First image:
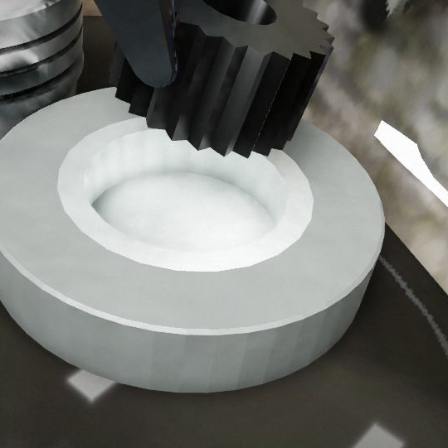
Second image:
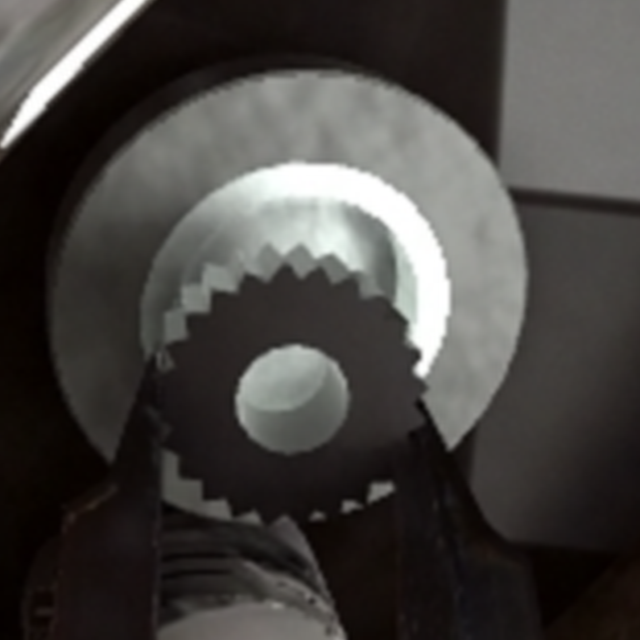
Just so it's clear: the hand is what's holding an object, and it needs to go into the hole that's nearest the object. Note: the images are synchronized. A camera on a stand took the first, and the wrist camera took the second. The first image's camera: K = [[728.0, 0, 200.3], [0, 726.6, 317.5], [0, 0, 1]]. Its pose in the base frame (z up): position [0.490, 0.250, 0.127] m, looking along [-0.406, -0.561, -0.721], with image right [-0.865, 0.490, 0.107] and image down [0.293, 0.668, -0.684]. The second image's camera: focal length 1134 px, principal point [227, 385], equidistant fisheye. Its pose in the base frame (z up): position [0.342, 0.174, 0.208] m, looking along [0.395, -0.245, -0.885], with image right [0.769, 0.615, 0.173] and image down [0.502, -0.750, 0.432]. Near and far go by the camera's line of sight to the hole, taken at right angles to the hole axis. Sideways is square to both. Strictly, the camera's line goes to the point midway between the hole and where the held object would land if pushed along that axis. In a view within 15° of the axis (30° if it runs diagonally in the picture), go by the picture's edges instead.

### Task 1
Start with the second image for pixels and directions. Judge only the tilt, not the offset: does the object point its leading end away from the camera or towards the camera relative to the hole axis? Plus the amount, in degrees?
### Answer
Away, 12.0°
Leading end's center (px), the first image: [202, 100]
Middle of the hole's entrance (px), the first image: [187, 184]
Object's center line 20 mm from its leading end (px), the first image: [236, 5]
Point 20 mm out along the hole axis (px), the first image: [197, 99]
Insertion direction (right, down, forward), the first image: [-0.11, 0.68, 0.72]
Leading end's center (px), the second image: [277, 363]
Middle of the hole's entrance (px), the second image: [298, 316]
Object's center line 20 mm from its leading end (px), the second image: [292, 399]
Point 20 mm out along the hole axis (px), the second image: [328, 364]
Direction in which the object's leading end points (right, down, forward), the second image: [-0.06, -0.27, 0.96]
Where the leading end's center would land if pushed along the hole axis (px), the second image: [257, 325]
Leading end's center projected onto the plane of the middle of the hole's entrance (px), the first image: [194, 165]
